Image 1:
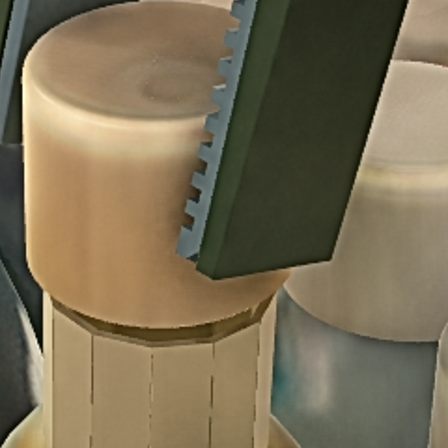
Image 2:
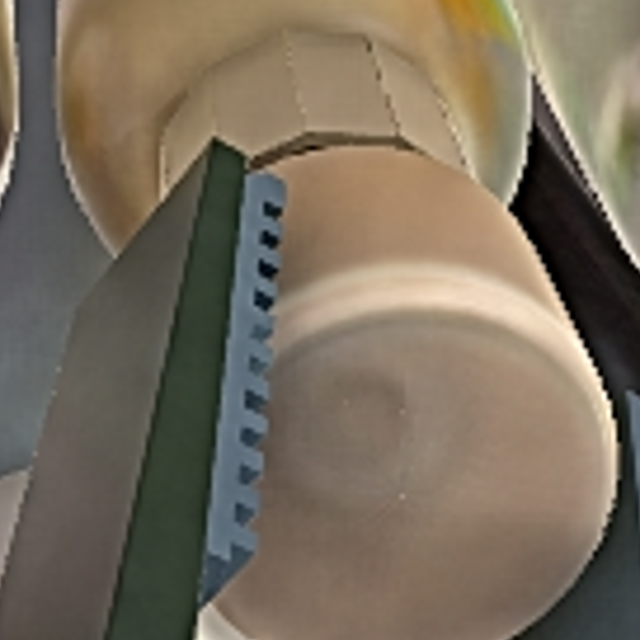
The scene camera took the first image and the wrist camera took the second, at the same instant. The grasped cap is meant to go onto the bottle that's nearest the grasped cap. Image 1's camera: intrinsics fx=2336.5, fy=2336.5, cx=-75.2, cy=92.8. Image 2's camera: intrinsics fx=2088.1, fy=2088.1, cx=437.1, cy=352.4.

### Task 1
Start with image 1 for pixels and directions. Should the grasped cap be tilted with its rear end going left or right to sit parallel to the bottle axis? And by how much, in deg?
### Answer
3° right
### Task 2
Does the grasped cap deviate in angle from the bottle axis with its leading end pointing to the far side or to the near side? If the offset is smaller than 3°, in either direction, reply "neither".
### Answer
neither
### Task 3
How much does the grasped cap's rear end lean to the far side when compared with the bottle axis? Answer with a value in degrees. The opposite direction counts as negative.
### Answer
-2
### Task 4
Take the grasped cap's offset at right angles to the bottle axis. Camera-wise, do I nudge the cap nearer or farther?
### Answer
nearer
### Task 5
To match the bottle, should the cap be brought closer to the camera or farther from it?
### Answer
Closer
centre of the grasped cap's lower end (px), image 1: (160, 251)
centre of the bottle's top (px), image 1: (160, 282)
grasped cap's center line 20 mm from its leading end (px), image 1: (158, 134)
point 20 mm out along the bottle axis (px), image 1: (164, 163)
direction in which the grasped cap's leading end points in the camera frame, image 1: [0.07, 0.87, 0.49]
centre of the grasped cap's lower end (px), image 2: (349, 334)
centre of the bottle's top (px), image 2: (338, 290)
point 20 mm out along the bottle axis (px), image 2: (361, 389)
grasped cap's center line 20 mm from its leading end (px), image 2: (381, 430)
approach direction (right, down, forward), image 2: [-0.14, -0.47, 0.87]
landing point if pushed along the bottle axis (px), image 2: (345, 319)
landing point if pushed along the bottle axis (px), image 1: (160, 269)
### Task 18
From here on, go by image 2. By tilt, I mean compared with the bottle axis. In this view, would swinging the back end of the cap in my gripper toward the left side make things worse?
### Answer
No
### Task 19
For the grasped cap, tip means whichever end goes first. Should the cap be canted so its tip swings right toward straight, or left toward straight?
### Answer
Right
